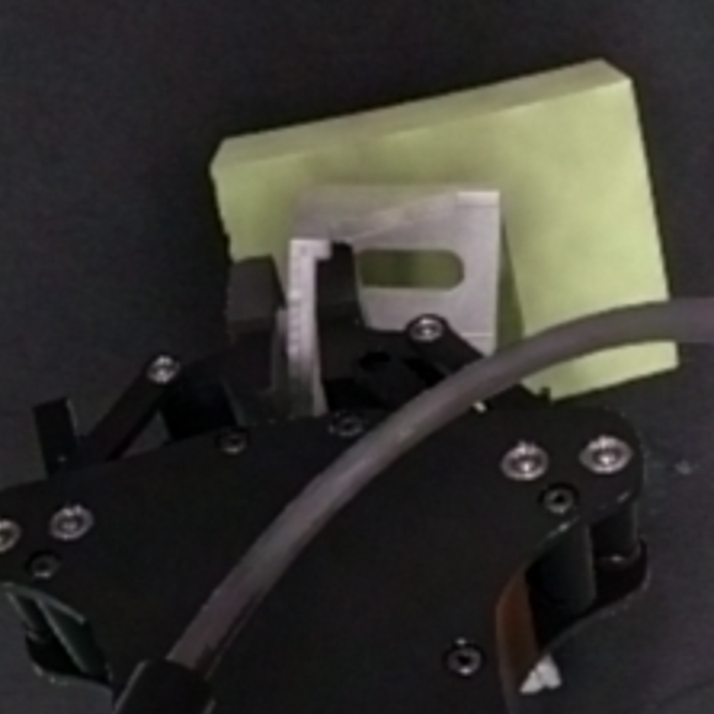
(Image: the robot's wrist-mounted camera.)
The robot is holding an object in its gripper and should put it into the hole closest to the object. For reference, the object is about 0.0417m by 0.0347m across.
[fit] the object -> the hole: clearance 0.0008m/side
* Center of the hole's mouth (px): (410, 294)
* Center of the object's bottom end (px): (394, 261)
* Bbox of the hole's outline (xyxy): [287, 191, 529, 389]
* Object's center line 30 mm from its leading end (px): (402, 315)
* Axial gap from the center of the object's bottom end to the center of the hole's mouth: 2.5 mm
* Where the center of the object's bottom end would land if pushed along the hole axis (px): (394, 257)

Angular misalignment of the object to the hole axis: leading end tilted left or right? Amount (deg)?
0°

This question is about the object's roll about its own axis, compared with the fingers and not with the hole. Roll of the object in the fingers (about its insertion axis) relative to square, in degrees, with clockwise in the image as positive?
12°

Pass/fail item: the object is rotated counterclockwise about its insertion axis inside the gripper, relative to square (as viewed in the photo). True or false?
False

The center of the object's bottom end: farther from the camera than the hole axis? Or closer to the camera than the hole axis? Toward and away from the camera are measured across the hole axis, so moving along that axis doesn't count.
Closer

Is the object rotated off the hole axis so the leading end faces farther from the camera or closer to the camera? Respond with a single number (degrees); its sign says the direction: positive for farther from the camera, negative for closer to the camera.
1

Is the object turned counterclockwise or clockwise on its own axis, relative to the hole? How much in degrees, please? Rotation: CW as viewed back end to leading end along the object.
Clockwise, 13°

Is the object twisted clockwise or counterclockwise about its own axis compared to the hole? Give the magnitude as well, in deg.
Clockwise, 13°
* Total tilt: 1°
